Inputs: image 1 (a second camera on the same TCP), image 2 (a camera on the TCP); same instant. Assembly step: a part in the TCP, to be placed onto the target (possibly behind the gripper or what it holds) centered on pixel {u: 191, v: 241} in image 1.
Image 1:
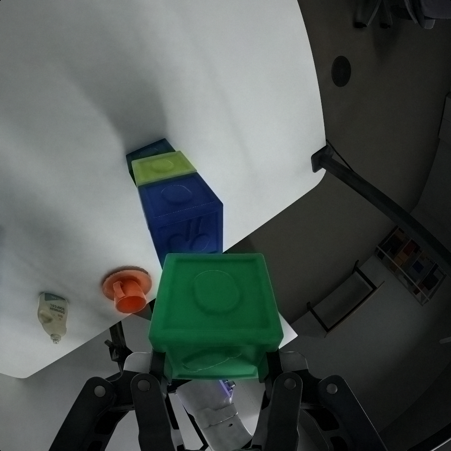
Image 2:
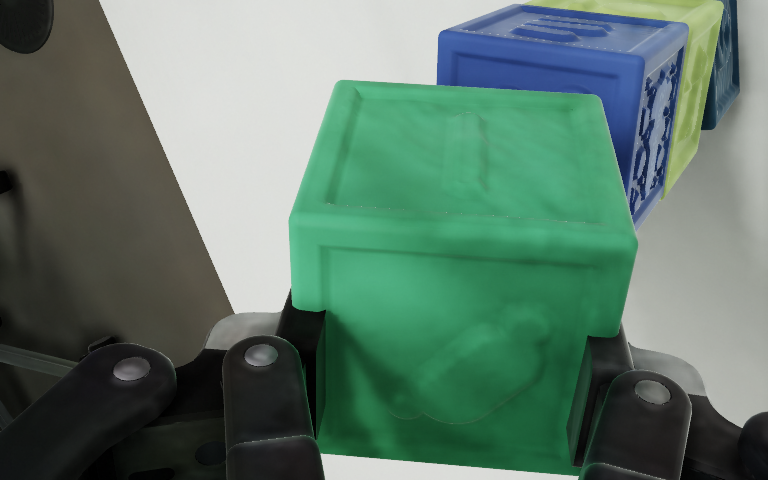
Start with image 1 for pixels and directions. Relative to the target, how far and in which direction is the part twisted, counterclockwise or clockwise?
It's twisted 3° clockwise.
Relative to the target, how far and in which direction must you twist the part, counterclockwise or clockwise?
Twist it 3° counterclockwise.
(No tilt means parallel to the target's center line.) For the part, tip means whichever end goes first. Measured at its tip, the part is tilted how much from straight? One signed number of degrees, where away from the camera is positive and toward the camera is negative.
+16°
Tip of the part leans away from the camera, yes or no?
Yes
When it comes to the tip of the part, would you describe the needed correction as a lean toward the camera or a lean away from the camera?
Toward
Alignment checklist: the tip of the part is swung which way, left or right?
right
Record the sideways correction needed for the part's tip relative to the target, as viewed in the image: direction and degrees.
Left, 21°
